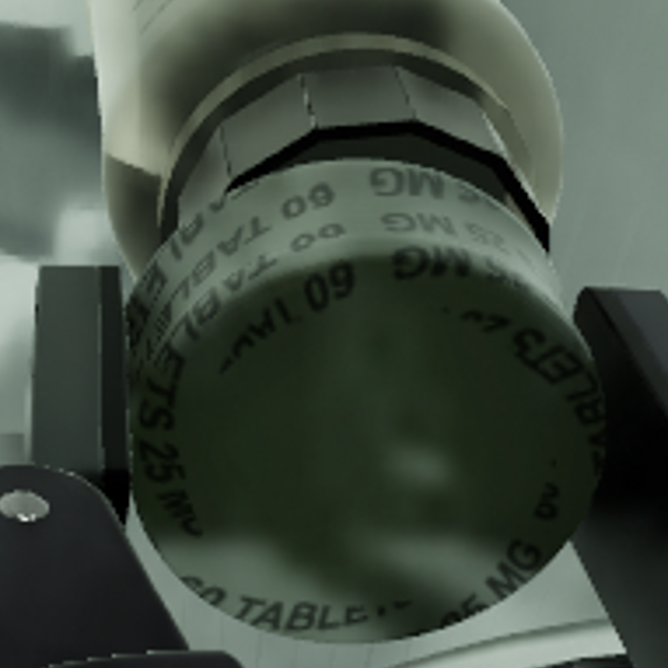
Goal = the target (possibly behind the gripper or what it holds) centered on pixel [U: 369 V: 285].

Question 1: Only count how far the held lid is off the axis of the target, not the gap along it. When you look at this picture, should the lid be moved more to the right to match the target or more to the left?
right
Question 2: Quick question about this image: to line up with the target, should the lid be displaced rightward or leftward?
It should be displaced rightward.
